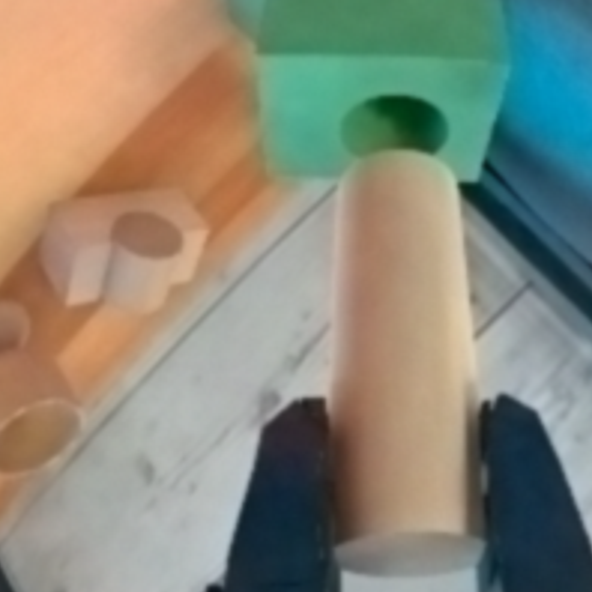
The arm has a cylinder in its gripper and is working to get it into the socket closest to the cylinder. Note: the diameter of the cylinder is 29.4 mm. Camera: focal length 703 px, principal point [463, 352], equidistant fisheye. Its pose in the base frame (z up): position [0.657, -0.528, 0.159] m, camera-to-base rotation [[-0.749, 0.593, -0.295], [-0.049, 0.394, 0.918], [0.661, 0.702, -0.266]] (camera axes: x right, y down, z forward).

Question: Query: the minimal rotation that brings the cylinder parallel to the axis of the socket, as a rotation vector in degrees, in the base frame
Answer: [-7, 0, 6]
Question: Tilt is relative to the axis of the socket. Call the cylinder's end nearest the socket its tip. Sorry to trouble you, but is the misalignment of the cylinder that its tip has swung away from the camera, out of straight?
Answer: Yes
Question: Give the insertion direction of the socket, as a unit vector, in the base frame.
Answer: [-0.61, 0.00, -0.79]
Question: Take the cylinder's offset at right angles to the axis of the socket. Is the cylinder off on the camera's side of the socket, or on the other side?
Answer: the camera's side
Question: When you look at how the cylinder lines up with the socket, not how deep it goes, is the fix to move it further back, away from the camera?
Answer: Yes
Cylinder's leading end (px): [397, 194]
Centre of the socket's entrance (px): [394, 132]
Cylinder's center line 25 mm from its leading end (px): [399, 273]
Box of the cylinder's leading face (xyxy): [337, 148, 457, 234]
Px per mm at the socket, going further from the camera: 2.4
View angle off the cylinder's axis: 44.4 degrees
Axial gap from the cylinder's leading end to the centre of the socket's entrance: 27 mm
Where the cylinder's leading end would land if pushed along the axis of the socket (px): [396, 112]
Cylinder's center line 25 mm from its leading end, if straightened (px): [400, 283]
